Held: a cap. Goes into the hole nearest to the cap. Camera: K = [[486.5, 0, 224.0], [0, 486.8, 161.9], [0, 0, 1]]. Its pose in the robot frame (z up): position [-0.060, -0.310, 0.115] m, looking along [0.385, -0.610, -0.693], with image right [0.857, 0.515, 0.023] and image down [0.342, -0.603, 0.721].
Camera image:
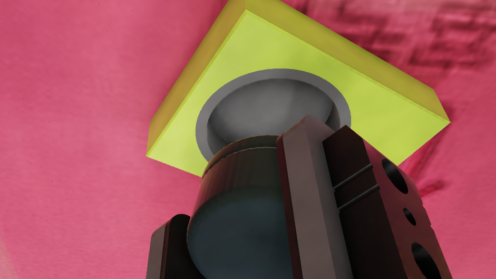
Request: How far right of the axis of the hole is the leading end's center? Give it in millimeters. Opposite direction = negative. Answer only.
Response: -1.8
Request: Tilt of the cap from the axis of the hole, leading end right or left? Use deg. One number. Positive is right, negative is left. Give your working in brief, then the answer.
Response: Leading end at x=273, y=195
10 mm back along its center line: x=268, y=227
If it were straight, that would be at x=277, y=233
The difference has a component of 8.2 px left
At about 5.01 px/mm, that's 8.2 / 5.01 = 1.6 mm
Its tail end leans asin(1.6 / 10) = 9° that way, so its leading end points right
=> +9
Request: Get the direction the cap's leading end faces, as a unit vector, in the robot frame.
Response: [0.25, -0.05, -0.97]
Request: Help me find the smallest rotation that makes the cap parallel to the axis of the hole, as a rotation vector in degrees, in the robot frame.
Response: [3, 15, 0]
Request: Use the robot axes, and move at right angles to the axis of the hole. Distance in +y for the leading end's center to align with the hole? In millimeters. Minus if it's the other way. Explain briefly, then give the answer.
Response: Move right ≈ 1.8 mm, along [0.76, 0.64, 0.00]
Move away from the camera ≈ 7.9 mm, along [0.64, -0.76, 0.00]
y: 1.8 × 0.64 + 7.9 × -0.76 = -4.9 mm
=> -4.9
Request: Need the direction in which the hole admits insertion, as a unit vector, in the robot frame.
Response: [0.00, 0.00, -1.00]
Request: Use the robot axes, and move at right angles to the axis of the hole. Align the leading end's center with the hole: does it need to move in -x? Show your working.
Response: Move right ≈ 1.8 mm, along [0.76, 0.64, 0.00]
Move away from the camera ≈ 7.9 mm, along [0.64, -0.76, 0.00]
x: 1.8 × 0.76 + 7.9 × 0.64 = 6.4 mm
=> no
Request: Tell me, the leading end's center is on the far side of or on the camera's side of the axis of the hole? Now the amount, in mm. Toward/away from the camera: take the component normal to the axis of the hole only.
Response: camera's side, 7.9 mm
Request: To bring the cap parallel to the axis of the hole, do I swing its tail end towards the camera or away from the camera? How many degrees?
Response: away, 12°
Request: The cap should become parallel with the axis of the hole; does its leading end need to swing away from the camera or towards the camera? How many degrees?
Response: towards, 12°
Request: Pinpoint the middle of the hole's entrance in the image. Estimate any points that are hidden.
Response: x=272, y=132
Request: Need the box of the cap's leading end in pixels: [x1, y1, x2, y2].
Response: [201, 133, 349, 248]
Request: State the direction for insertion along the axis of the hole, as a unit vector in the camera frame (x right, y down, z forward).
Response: [-0.02, -0.72, 0.69]
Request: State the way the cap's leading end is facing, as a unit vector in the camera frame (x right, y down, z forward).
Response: [0.17, -0.58, 0.79]
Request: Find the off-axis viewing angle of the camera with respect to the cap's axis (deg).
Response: 40°
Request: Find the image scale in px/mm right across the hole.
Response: 3.8
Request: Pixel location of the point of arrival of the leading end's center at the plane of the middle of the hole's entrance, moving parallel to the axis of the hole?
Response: x=263, y=111
